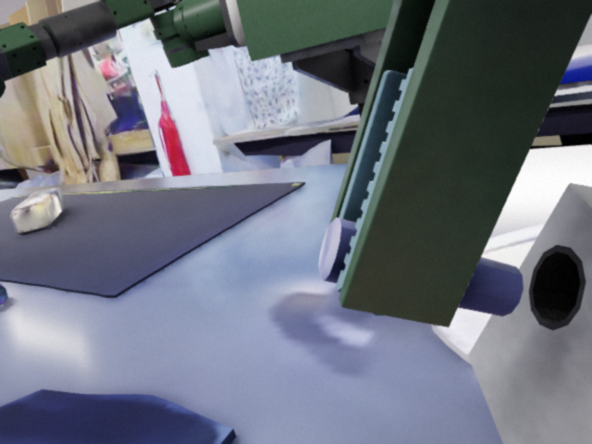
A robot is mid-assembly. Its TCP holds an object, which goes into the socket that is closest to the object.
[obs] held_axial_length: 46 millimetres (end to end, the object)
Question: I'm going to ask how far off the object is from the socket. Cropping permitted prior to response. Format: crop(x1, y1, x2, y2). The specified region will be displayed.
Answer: crop(422, 200, 592, 370)
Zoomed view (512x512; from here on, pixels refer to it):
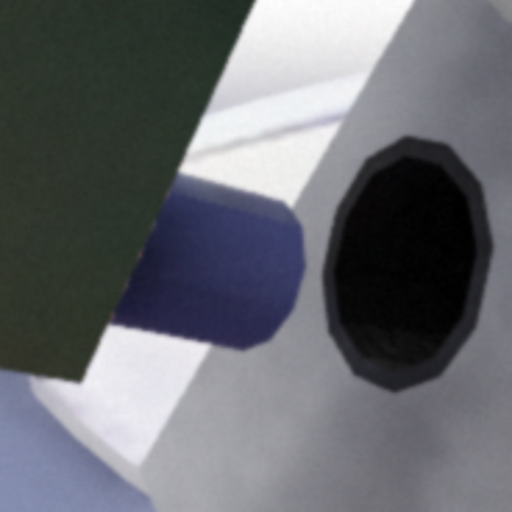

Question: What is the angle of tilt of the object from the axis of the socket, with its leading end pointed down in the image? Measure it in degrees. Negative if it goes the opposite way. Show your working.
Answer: Leading end at (264, 274)
10 mm back along its center line: (151, 250)
If it were straight, that would be at (146, 258)
The difference has a component of 8.7 px up in the image
At about 12.71 px/mm, that's 8.7 / 12.71 = 0.7 mm
Its tail end leans asin(0.7 / 10) = 4° that way, so its leading end points down in the image
Answer: 4

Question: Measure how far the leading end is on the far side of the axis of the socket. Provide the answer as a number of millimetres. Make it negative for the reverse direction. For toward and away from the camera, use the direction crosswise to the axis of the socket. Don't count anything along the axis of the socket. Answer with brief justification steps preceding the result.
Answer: Leading end at (264, 274), socket at (399, 263)
Gap along the axis ≈ 14.3 mm
Pushed straight in, it lands at (429, 297)
Its miss has a component of 32.5 px towards the camera
Scale that way ≈ 8.42 px/mm
Offset = 32.5 / 8.42 = 3.9 mm
Answer: -3.9

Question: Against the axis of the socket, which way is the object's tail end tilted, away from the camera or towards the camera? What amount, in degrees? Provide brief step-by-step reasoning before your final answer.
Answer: Leading end at (264, 274)
10 mm back along its center line: (151, 250)
If it were straight, that would be at (146, 258)
The difference has a component of 3.6 px towards the camera
At about 6.36 px/mm, that's 3.6 / 6.36 = 0.6 mm
Its tail end leans asin(0.6 / 10) = 3° that way, so its leading end points away from the camera
Answer: towards, 3 deg
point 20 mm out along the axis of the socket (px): (175, 231)
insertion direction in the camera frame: [0.98, 0.15, 0.11]
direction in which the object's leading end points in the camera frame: [0.96, 0.22, 0.16]
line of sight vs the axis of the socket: 54 deg
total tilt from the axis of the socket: 5 deg
